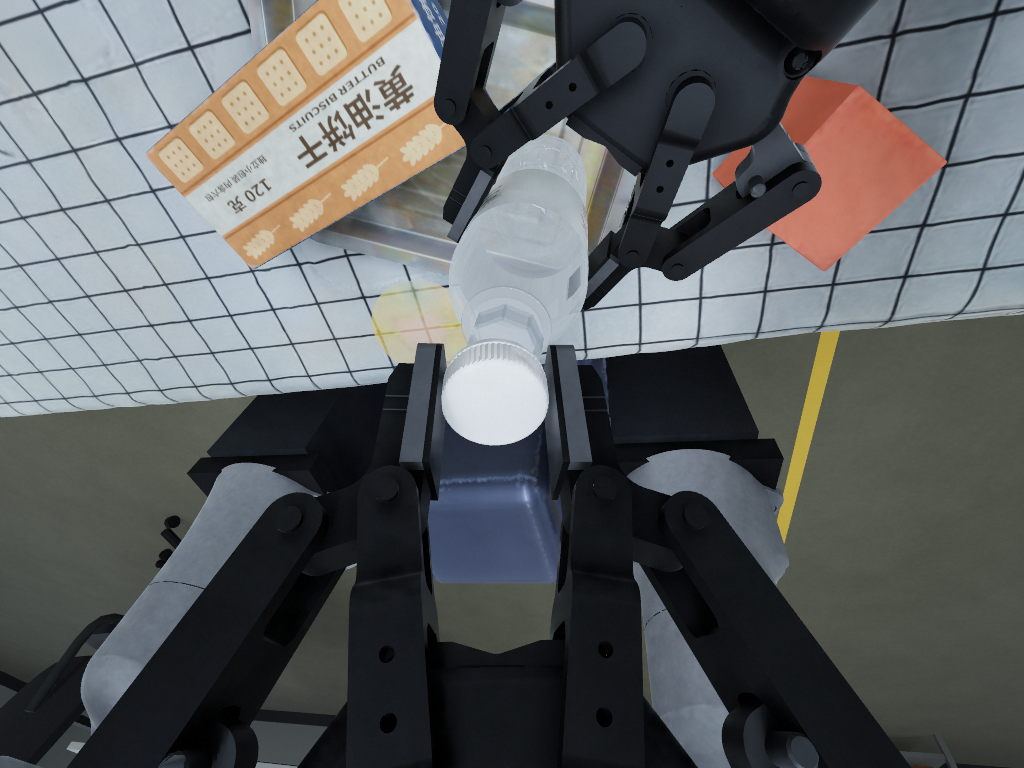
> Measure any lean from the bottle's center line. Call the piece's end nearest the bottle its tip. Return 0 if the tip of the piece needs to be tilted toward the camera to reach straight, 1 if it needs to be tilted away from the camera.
0
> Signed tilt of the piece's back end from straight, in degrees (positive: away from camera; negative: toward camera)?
-6°
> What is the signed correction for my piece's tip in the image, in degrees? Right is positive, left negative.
8°
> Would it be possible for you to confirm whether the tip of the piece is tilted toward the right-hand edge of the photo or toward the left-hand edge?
It is tilted toward the left-hand edge.
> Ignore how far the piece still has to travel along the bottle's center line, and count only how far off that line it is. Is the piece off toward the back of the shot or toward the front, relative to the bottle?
Toward the back
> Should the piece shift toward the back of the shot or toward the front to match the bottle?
Toward the front
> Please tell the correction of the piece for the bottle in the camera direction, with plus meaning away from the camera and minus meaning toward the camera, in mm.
-0.7 mm
